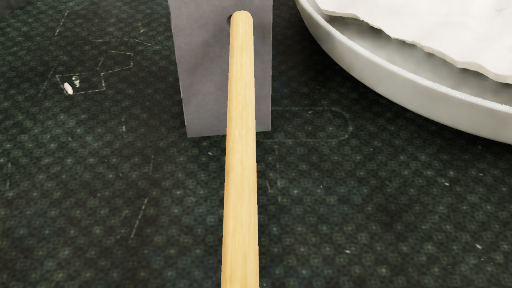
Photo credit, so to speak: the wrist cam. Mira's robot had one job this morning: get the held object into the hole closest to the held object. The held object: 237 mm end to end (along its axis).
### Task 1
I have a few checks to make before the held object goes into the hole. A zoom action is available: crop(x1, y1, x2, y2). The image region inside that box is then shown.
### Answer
crop(210, 0, 310, 100)
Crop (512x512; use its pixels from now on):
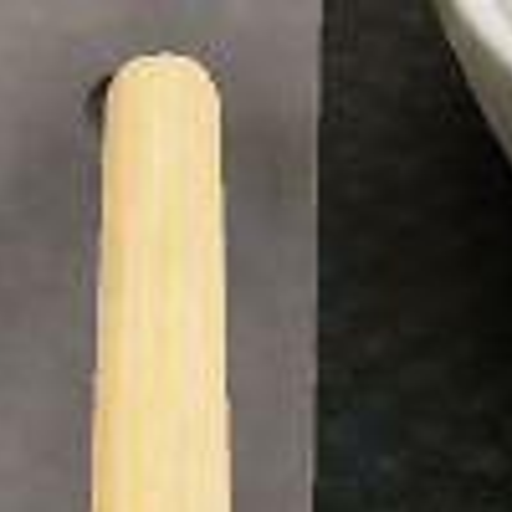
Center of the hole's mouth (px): (144, 120)
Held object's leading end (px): (162, 91)
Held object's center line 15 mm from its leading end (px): (161, 300)
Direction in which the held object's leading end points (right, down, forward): [-0.01, -0.77, 0.64]
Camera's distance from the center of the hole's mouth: 13.8 cm
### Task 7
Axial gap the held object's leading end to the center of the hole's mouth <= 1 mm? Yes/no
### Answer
No
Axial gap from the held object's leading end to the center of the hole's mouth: 4.6 mm
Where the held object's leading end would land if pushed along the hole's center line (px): (154, 41)
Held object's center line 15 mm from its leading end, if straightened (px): (194, 271)
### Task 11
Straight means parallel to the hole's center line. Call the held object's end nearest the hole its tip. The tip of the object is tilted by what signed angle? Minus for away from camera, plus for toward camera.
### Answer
+5°
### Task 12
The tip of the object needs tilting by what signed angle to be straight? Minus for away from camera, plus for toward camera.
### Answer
-5°
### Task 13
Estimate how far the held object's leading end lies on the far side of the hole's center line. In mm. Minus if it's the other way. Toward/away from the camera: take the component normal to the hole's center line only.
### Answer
-4.3
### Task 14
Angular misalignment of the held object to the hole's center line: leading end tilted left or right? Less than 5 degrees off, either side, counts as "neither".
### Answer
Right
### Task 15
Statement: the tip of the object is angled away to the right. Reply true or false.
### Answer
true
